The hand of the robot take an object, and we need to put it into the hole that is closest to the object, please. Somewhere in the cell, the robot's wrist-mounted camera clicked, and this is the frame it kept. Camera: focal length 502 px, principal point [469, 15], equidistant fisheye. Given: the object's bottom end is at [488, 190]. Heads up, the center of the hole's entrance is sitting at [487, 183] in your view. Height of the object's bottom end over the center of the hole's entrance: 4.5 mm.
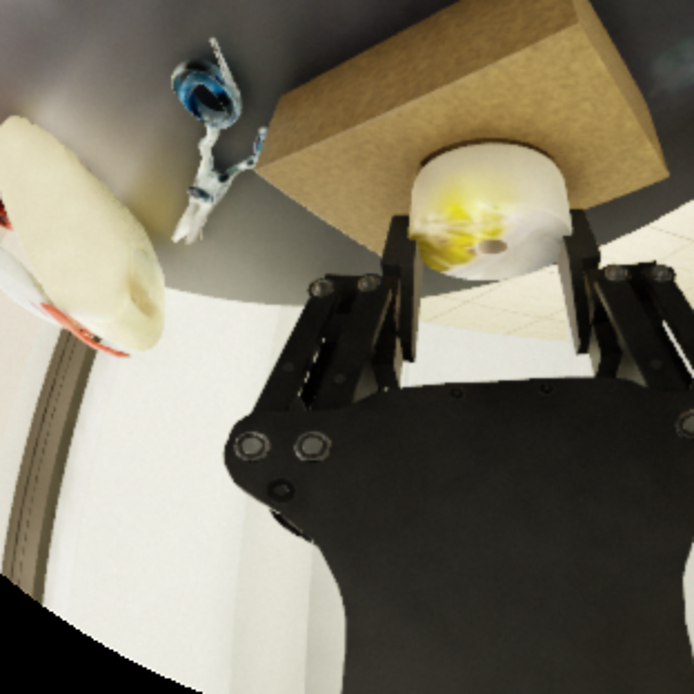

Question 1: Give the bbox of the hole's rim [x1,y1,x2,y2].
[413, 137, 561, 220]
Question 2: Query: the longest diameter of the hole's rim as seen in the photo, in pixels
148 px
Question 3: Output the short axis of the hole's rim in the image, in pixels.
82 px
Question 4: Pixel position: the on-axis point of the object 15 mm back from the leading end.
[490, 236]
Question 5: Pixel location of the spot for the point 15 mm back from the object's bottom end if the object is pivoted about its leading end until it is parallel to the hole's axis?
[489, 237]
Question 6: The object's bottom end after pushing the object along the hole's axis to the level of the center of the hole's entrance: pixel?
[488, 176]
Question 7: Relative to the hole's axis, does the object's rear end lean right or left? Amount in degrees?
Right, 1°
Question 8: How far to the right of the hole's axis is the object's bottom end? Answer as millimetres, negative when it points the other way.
0.3
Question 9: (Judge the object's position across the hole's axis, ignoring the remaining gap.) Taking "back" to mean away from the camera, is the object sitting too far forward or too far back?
too far forward
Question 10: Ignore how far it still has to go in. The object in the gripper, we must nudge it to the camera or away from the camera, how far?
Away from the camera, 3.3 mm.
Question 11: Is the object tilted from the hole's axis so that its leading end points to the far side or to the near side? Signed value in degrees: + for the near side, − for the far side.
-2
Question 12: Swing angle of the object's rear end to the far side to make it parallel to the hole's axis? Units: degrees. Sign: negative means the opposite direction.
2
